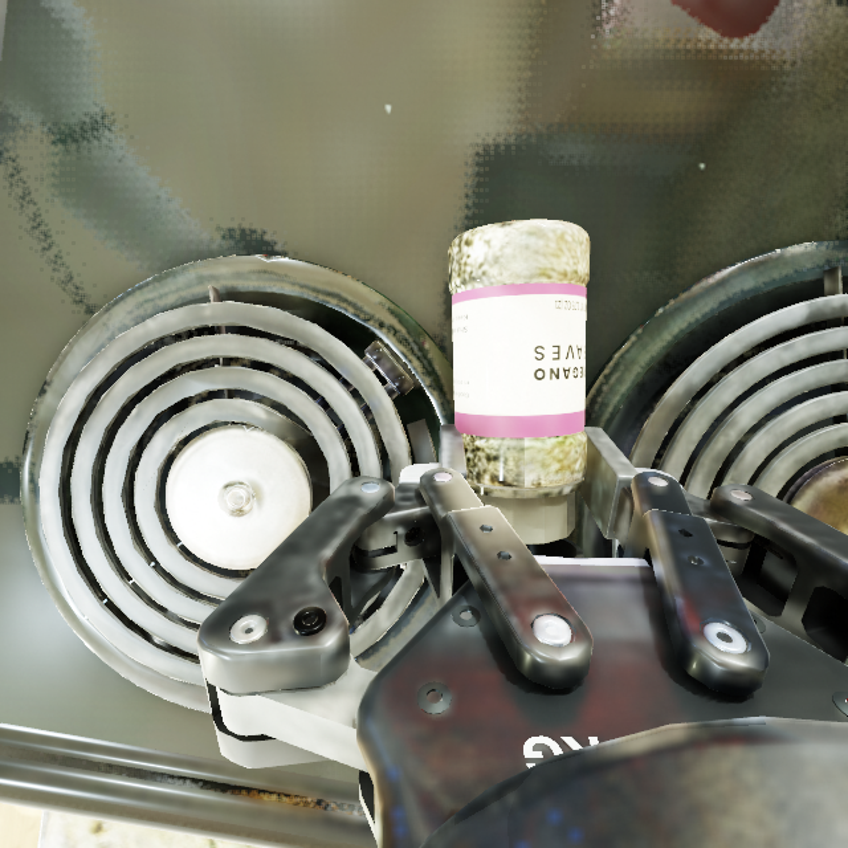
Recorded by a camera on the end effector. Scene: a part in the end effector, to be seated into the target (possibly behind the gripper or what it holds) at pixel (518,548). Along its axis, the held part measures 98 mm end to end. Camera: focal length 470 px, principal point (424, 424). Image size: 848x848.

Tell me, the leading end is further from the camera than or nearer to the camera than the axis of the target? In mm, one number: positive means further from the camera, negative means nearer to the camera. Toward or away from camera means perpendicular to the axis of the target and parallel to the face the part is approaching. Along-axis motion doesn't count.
-0.1
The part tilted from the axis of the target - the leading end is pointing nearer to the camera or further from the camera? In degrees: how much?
3 deg further
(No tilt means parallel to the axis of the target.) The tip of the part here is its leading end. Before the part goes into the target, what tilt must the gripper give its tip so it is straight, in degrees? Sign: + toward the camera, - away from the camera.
+3°
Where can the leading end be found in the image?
(518, 524)
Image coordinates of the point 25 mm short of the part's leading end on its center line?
(518, 455)
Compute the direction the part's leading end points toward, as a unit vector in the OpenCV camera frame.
[0.03, 0.99, 0.13]
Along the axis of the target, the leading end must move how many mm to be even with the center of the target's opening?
8.7 mm
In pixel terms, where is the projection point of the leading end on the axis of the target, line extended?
(518, 524)
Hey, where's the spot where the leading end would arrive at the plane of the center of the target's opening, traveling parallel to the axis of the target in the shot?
(519, 548)
